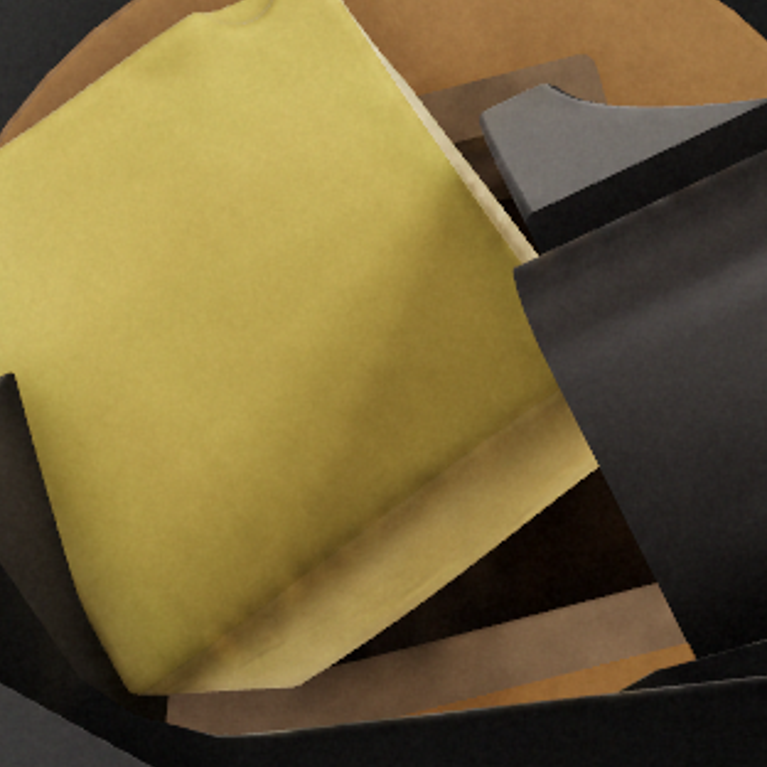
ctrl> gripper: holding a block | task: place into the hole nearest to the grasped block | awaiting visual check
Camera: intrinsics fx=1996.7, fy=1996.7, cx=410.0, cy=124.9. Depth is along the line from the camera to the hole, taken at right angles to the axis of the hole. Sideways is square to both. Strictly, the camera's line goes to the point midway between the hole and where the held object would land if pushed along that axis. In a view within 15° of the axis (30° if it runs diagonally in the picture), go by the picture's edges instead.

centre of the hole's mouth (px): (382, 397)
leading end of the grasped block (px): (352, 375)
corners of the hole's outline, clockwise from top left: (120, 229), (553, 108), (673, 585), (204, 697)
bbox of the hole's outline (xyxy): [120, 108, 673, 697]
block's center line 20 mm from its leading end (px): (280, 336)
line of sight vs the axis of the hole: 15.6°

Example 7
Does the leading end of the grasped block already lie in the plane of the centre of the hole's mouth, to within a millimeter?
yes
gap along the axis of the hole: 1 mm
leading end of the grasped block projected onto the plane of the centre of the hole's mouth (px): (354, 376)

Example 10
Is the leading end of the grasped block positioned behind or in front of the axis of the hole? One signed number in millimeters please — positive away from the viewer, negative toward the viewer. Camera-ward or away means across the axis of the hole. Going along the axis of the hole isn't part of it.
+3

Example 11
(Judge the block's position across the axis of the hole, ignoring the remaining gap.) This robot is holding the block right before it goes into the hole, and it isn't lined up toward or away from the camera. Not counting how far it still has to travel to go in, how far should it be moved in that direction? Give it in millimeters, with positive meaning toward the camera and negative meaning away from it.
+3 mm

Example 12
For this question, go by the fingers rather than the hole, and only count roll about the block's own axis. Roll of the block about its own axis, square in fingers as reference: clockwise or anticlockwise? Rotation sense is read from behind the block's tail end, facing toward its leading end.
anticlockwise

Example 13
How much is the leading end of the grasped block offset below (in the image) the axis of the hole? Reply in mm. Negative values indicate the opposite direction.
0

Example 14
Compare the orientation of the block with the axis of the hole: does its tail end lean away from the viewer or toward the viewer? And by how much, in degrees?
0.4° toward

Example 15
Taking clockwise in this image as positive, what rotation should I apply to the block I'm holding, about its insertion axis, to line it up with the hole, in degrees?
+21.9°
